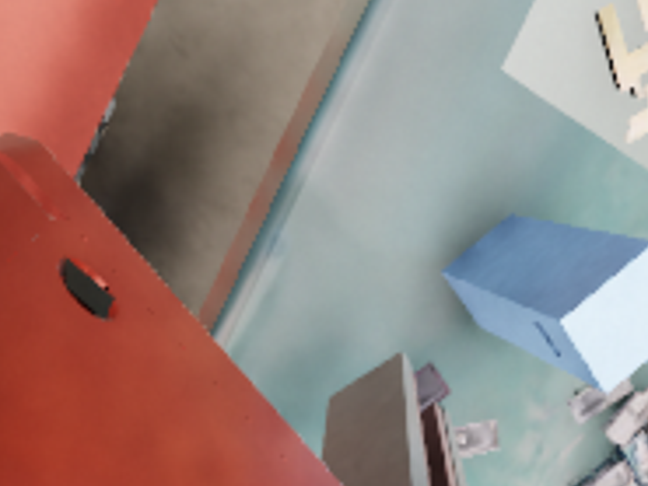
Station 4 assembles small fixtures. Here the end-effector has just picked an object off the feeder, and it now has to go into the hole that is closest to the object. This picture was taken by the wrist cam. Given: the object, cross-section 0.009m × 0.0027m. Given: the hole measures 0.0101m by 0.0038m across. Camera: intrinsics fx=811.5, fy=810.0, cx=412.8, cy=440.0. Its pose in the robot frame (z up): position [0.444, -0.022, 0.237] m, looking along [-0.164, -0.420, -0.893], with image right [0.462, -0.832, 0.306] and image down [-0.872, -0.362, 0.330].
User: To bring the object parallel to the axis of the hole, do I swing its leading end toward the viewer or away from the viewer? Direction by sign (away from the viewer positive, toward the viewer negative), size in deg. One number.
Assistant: 1.3

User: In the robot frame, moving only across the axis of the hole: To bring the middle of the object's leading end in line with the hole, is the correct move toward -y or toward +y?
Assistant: -y

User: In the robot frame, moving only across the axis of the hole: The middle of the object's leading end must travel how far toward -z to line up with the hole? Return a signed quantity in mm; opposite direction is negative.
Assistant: -5

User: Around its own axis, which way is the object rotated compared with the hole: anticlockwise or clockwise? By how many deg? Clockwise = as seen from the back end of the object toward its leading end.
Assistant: Hard to tell from this view: somewhere between 40.0° clockwise and 1.0° anticlockwise. A closer look or another angle would help.
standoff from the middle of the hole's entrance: 24 mm
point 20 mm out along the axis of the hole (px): (479, 394)

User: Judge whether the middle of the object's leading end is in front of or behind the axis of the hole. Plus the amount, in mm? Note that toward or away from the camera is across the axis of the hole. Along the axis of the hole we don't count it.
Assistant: Unclear from this view: probably between 1 mm in front and 13 mm behind. I'd look again from closer, or from another side.
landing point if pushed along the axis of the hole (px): (522, 310)

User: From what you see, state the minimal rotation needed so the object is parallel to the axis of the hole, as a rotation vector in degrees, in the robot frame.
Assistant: [1, 2, 0]
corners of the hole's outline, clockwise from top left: (532, 319), (540, 323), (562, 357), (554, 353)
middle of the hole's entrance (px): (547, 338)
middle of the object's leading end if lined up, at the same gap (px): (466, 405)
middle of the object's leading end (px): (441, 376)

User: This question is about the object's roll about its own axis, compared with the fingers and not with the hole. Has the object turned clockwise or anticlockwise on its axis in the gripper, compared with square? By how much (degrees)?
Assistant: Unclear from this view: probably between 42.0° clockwise and 1.0° clockwise. I'd look again from closer, or from another side.
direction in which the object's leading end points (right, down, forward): [0.78, -0.62, 0.00]
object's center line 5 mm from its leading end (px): (424, 390)
